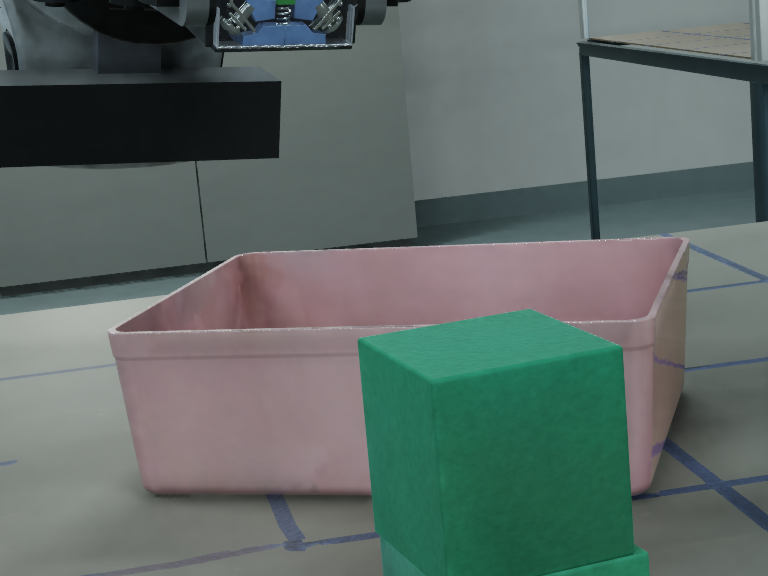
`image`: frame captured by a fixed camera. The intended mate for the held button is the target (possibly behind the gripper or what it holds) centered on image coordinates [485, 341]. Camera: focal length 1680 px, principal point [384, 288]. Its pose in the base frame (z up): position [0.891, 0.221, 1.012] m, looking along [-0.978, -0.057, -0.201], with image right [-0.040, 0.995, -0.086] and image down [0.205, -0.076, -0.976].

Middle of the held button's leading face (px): [269, 36]
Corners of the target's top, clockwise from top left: [355, 337], [531, 307], [625, 345], [430, 380]
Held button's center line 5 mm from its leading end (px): [269, 15]
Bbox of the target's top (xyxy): [355, 307, 625, 380]
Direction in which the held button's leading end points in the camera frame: [-0.06, 0.92, 0.38]
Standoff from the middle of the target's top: 74.4 mm
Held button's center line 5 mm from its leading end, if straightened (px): [266, 14]
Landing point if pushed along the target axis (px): [300, 351]
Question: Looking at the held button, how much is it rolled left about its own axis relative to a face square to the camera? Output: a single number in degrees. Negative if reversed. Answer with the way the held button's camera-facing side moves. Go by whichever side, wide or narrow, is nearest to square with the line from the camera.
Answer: -16.6
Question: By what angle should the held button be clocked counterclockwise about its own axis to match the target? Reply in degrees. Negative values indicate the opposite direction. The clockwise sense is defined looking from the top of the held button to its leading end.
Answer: +0.9
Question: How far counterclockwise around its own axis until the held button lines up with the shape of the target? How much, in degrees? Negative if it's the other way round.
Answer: +0.9
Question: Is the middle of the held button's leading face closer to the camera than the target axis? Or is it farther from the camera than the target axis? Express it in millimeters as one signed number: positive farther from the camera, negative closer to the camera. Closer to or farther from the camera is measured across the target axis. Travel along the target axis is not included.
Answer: +6.4
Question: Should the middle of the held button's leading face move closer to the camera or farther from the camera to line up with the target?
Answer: Closer
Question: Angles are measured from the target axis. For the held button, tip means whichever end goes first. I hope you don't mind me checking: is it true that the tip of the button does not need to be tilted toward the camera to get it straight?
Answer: No
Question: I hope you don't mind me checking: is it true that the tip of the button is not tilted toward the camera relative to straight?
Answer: Yes
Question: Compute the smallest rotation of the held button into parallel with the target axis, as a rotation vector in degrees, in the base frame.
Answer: [9, -10, 0]
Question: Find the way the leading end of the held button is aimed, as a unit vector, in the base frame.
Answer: [-0.18, -0.16, -0.97]
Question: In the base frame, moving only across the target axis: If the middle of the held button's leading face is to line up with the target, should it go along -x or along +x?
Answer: +x
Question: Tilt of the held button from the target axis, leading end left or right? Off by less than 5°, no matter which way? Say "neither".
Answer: Left
